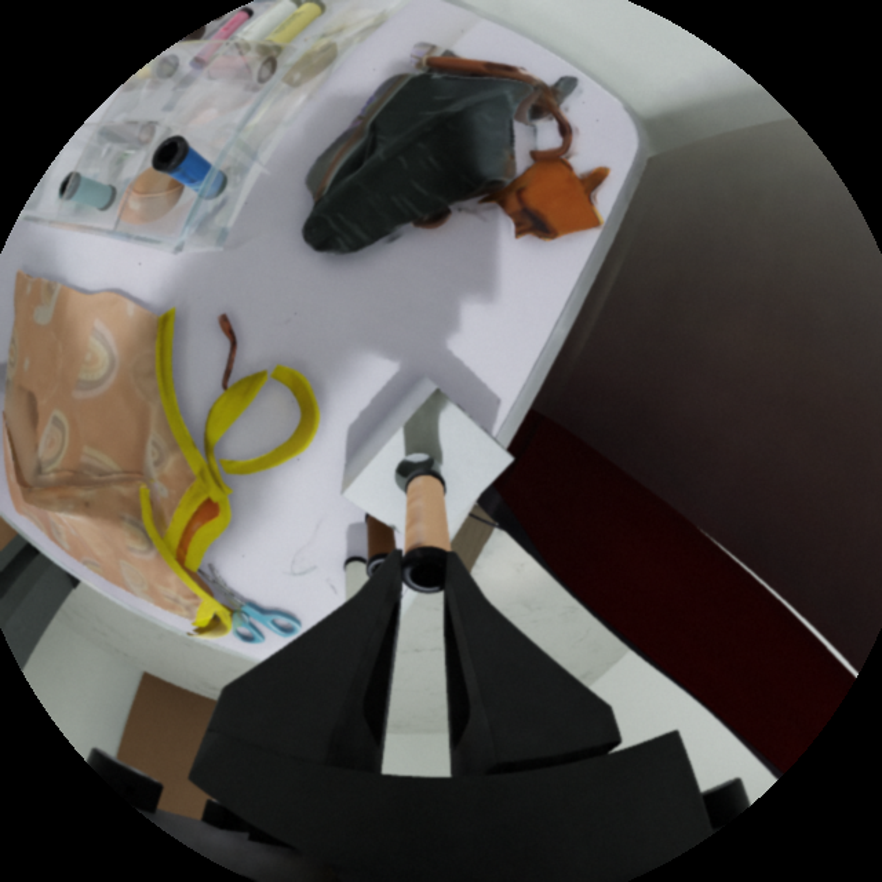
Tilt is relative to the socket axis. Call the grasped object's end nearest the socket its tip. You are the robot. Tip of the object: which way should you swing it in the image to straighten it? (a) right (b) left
b

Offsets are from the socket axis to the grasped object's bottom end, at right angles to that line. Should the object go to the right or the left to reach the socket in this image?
The left

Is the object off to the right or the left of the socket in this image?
The right
